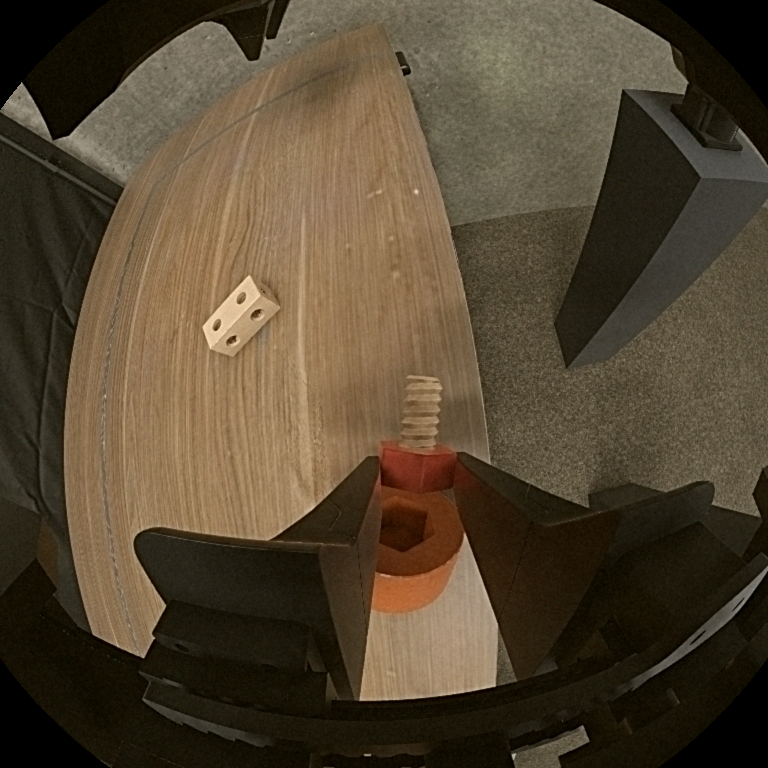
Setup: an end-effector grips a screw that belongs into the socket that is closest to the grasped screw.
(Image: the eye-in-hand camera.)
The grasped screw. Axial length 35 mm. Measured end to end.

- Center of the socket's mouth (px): [399, 521]
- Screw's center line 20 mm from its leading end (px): [419, 423]
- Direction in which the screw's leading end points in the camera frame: [-0.10, 0.99, -0.01]
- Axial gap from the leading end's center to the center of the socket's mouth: 33.7 mm
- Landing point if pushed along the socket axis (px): [403, 542]
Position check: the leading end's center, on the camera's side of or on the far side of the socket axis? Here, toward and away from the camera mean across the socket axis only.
Camera's side
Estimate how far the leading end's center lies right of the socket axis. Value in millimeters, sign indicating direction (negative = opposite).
3.1
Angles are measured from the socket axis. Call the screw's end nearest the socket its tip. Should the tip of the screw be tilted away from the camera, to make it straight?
Yes
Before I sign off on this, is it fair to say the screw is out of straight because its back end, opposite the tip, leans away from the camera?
Yes
